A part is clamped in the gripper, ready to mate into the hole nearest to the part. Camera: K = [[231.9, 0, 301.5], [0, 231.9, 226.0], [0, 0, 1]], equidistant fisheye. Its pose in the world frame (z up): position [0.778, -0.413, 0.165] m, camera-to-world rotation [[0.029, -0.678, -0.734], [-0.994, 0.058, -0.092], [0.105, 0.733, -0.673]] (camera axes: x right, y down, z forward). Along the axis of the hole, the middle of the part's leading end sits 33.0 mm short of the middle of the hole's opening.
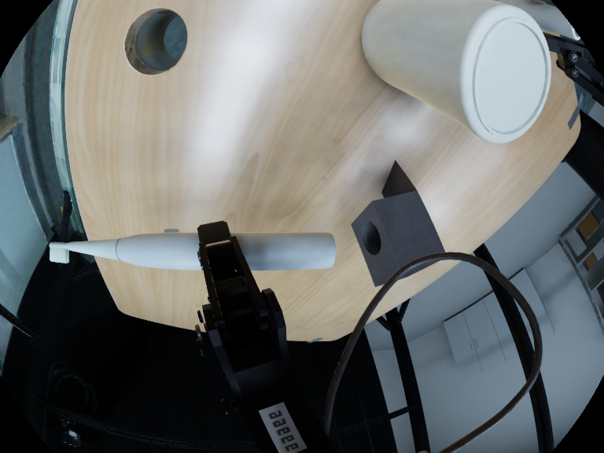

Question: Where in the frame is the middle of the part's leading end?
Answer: (330, 250)

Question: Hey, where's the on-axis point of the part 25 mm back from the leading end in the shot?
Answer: (293, 251)

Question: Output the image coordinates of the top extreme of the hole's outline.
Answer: (364, 220)

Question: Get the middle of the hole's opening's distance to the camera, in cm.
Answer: 17.1 cm

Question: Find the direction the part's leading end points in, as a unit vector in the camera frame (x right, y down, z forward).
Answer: [0.98, 0.00, 0.22]

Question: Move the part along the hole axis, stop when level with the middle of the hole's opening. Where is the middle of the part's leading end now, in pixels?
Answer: (371, 237)

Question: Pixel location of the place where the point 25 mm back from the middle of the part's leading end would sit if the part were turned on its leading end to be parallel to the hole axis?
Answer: (295, 260)

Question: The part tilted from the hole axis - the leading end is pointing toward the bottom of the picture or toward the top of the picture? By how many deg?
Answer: 14° down

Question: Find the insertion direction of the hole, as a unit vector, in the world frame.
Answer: [0.00, -0.97, -0.25]

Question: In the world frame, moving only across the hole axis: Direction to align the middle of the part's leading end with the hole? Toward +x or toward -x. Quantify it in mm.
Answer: 1.0 mm -x

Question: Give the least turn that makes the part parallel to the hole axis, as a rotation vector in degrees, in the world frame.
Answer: [12, -2, 8]

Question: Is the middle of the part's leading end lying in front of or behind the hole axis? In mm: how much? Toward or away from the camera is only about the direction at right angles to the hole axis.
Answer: 1.1 mm in front
